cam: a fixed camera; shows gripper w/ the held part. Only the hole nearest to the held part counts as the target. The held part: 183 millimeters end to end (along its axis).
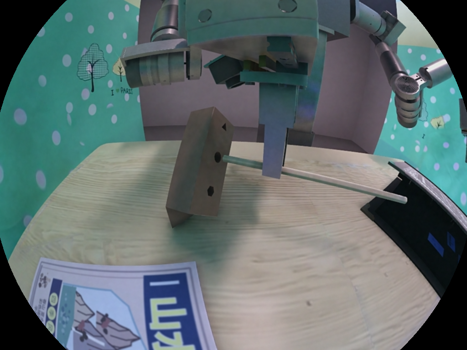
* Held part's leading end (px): (223, 158)
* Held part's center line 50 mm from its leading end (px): (276, 169)
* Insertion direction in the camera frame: [-0.87, -0.06, 0.49]
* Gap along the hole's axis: 8 mm
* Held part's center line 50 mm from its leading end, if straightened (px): (275, 159)
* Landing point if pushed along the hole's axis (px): (216, 158)

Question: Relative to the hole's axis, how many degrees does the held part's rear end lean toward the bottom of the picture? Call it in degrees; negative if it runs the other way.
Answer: 10

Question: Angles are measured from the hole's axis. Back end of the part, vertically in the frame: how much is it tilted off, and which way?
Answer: 10°, down

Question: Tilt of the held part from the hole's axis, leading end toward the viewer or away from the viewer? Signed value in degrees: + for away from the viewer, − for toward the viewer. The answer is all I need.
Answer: -8

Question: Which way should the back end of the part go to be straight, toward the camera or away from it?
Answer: Toward the camera, by 8°.
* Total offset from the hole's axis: 2 mm
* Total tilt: 13 degrees
